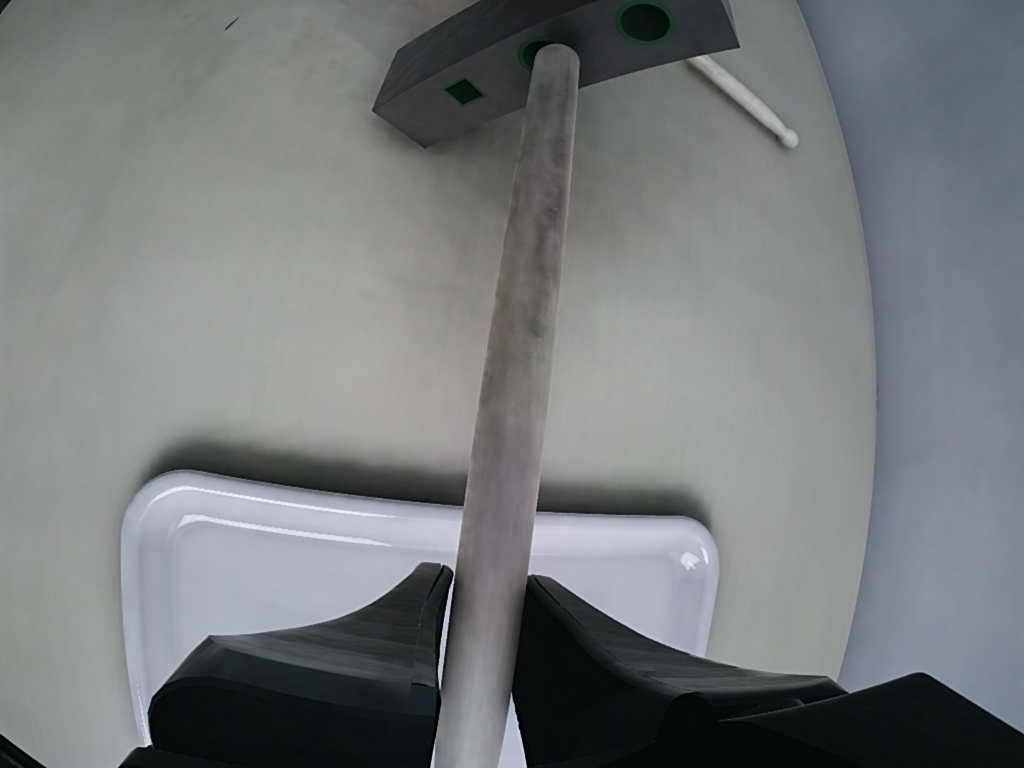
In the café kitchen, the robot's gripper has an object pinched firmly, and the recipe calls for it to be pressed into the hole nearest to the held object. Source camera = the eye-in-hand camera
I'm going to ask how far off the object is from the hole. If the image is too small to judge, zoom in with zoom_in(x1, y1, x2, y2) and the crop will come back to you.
zoom_in(420, 0, 650, 230)
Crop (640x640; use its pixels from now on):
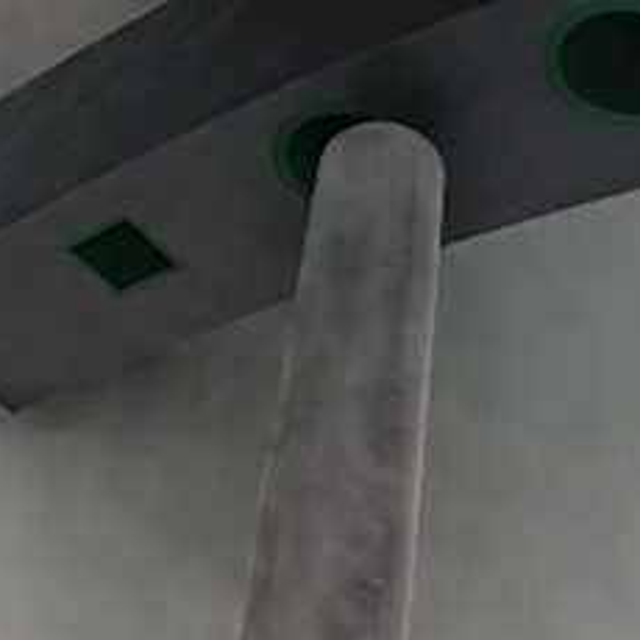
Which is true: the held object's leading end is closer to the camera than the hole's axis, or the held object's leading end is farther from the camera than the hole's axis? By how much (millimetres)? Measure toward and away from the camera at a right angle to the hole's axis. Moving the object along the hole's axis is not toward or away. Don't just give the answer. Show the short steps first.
Leading end at (383, 160), hole at (347, 159)
Gap along the axis ≈ 6.5 mm
Pushed straight in, it lands at (388, 128)
Its miss has a component of 36.5 px closer to the camera
Scale that way ≈ 5.88 px/mm
Offset = 36.5 / 5.88 = 6.2 mm
So: Closer, 6.2 mm
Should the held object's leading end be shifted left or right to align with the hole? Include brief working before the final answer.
Leading end at (383, 160), hole at (347, 159)
Gap along the axis ≈ 6.5 mm
Pushed straight in, it lands at (388, 128)
Its miss has a component of 34.7 px right
Scale that way ≈ 8.31 px/mm
Offset = 34.7 / 8.31 = 4.2 mm
So: Left
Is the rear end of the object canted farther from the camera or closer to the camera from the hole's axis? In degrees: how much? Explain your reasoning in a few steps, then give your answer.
If it were straight, the object would be seen about 40° from end-on
It's seen about 35° from end-on
Its rear end leans 40 - 35 = 5° closer to the camera, so its leading end points farther from the camera
So: Closer, 5°
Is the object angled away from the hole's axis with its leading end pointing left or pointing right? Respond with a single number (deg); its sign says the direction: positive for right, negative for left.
-1
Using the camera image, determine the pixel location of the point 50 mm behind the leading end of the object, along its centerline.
(345, 458)
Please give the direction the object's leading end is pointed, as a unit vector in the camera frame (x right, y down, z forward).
[0.13, -0.96, 0.26]
